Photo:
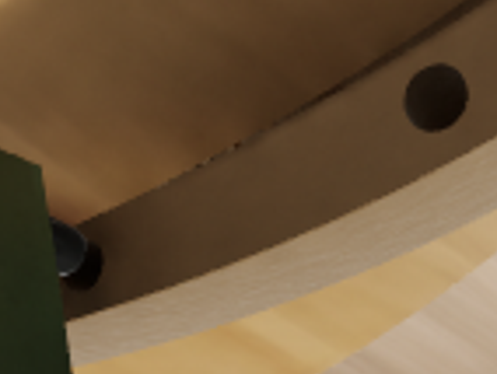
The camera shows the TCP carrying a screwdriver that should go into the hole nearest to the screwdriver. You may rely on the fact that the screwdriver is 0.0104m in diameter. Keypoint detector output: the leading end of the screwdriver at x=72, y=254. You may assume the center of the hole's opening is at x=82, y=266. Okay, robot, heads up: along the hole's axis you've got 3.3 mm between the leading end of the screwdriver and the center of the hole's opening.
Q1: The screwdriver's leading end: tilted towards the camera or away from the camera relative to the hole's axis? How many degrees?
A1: towards, 4 degrees
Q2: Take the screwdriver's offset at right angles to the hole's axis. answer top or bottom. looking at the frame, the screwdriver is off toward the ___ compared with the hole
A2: top
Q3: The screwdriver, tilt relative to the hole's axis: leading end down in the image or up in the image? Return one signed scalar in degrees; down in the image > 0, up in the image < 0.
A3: 6
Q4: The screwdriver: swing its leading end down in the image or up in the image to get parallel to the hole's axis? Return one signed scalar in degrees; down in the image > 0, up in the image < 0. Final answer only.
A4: -6
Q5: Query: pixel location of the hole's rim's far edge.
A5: x=64, y=260
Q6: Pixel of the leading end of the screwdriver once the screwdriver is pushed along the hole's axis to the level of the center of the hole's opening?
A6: x=83, y=257
